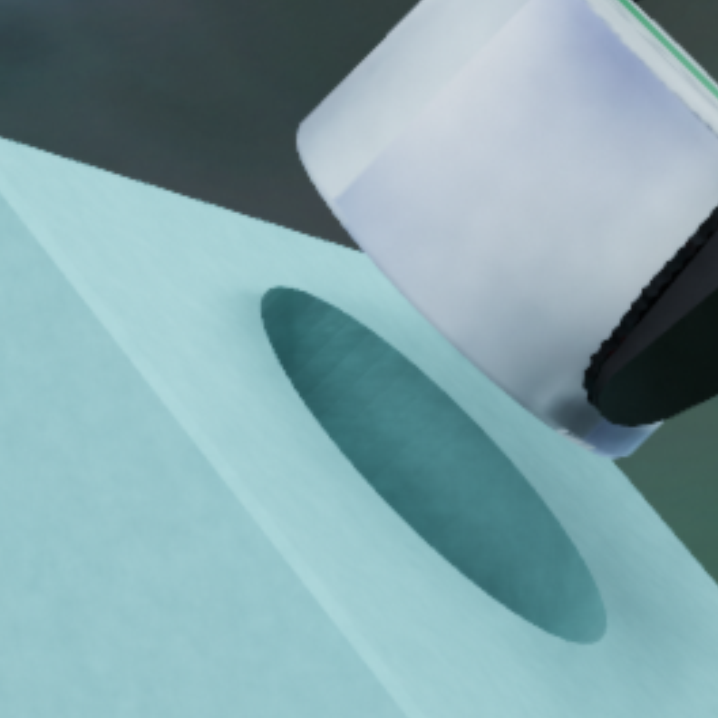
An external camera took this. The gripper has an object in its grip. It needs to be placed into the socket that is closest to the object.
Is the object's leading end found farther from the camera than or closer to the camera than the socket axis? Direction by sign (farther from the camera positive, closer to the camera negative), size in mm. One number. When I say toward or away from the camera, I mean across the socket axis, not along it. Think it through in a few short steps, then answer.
Leading end at (461, 292), socket at (436, 461)
Gap along the axis ≈ 11.0 mm
Pushed straight in, it lands at (352, 399)
Its miss has a component of 17.6 px closer to the camera
Scale that way ≈ 3.53 px/mm
Offset = 17.6 / 3.53 = 5.0 mm
Answer: -5.0
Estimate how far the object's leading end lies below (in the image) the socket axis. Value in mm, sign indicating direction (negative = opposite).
-7.3
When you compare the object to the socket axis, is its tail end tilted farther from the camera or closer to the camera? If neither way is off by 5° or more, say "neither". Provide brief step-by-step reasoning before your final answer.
If it were straight, the object would be seen about 78° from end-on
It's seen about 79° from end-on
Its tail end leans 79 - 78 = 1° farther from the camera, so its leading end points closer to the camera
Answer: neither
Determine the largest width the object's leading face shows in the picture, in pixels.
466 px
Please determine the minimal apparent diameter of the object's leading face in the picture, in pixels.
85 px
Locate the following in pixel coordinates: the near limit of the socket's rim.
(392, 510)
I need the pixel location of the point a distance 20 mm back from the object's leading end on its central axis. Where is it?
(667, 88)
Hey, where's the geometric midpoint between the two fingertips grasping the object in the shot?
(489, 264)
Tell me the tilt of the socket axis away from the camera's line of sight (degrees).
76°
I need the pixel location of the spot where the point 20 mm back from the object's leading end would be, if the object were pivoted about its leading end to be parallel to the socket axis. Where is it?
(668, 90)
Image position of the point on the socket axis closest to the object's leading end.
(544, 357)
